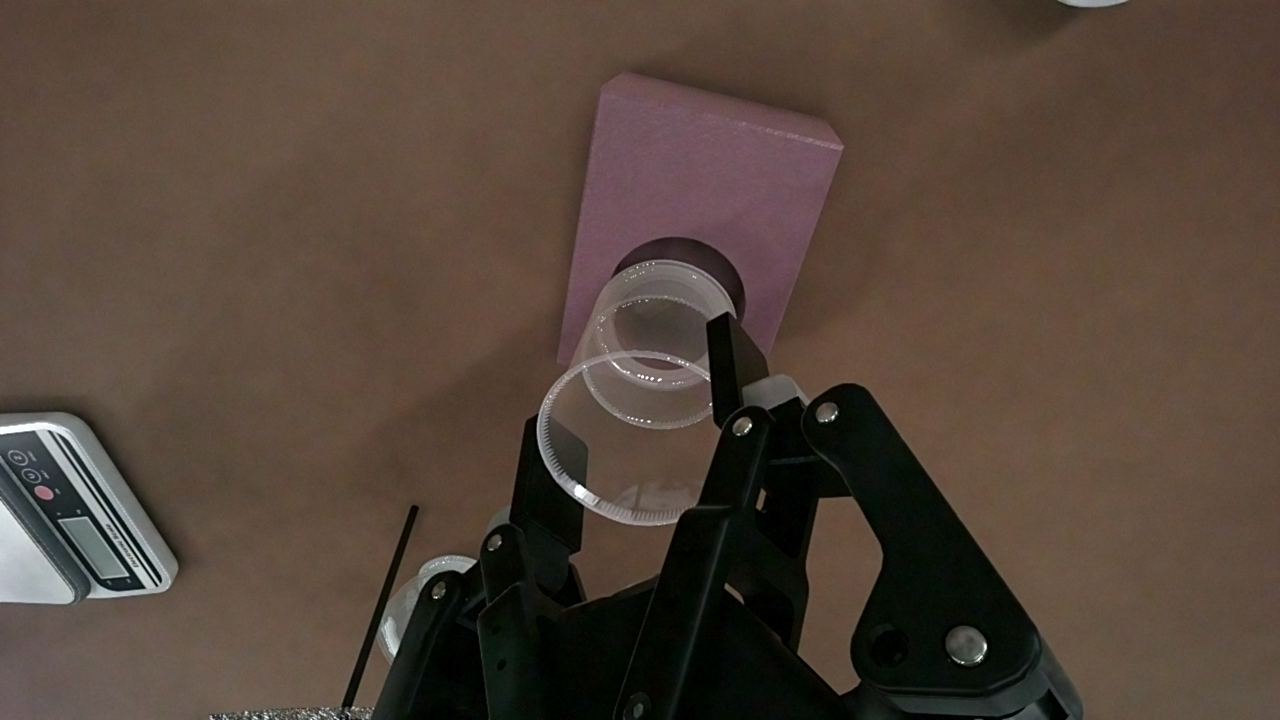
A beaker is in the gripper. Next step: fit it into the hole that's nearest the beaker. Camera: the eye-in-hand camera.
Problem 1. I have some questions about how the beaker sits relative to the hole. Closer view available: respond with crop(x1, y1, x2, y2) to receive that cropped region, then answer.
crop(510, 220, 820, 530)
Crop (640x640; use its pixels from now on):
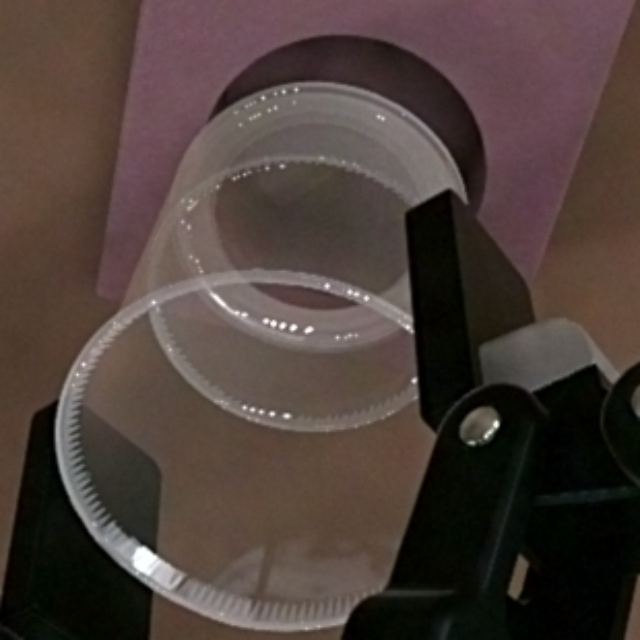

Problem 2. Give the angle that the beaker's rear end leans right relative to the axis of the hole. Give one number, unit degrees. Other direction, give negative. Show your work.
Leading end at [319, 215]
50 mm back along its center line: [289, 373]
If it were straight, that would be at [284, 369]
The difference has a component of 5.4 px right
At about 6.89 px/mm, that's 5.4 / 6.89 = 0.8 mm
Its rear end leans asin(0.8 / 50) = 1° that way, so its leading end points left
So: 1

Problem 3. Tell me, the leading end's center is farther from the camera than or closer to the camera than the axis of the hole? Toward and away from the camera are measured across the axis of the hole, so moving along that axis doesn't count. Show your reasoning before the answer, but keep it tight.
Leading end at [319, 215], hole at [341, 172]
Gap along the axis ≈ 15.1 mm
Pushed straight in, it lands at [327, 180]
Its miss has a component of 10.3 px farther from the camera
Scale that way ≈ 4.84 px/mm
Offset = 10.3 / 4.84 = 2.1 mm
So: farther
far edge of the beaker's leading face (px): [294, 335]
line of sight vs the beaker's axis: 28 degrees
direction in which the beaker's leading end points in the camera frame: [0.12, -0.51, 0.85]
